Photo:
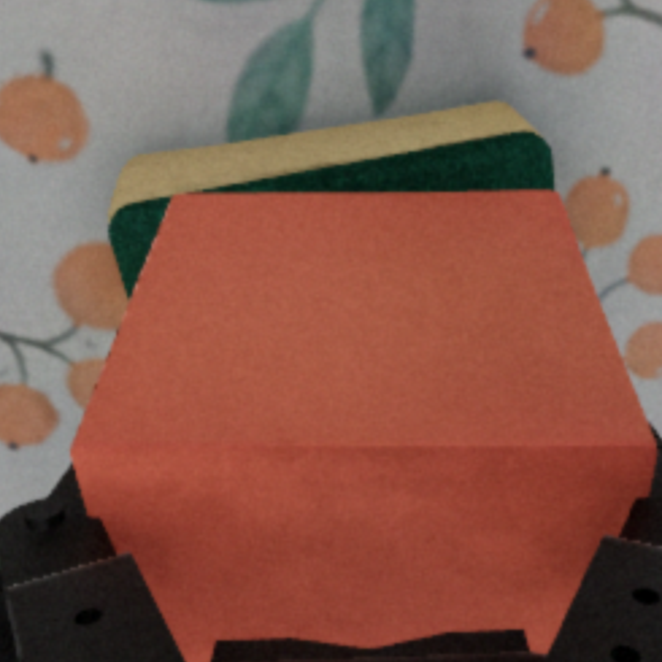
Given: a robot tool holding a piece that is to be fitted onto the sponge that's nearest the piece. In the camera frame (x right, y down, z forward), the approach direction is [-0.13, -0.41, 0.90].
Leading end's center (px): [369, 340]
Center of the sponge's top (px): [353, 301]
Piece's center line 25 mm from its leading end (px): [371, 422]
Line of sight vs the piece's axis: 36°
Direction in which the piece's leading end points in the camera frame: [-0.03, -0.54, 0.84]
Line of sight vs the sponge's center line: 26°
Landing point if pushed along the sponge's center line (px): [352, 270]
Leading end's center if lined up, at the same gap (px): [370, 375]
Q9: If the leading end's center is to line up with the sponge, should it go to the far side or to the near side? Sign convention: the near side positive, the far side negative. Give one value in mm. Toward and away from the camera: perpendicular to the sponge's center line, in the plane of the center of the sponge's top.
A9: -8.3
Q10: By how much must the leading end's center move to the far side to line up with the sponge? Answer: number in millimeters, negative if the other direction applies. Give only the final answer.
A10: 8.3
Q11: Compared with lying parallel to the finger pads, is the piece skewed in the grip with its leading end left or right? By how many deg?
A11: 0°
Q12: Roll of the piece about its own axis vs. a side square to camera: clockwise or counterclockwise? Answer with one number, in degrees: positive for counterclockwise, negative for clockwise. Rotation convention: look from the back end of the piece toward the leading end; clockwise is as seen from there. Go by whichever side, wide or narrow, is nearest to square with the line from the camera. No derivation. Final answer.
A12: -1
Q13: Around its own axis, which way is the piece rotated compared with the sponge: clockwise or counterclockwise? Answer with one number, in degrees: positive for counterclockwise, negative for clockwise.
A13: -8
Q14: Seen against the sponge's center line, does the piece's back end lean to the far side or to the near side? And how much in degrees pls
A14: 7° to the far side
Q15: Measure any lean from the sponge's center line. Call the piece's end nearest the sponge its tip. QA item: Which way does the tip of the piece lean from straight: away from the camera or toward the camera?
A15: The tip leans 7° toward the camera.
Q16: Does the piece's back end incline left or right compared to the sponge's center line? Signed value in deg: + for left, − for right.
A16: 7
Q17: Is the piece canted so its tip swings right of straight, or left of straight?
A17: Right
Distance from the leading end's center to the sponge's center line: 8.4 mm
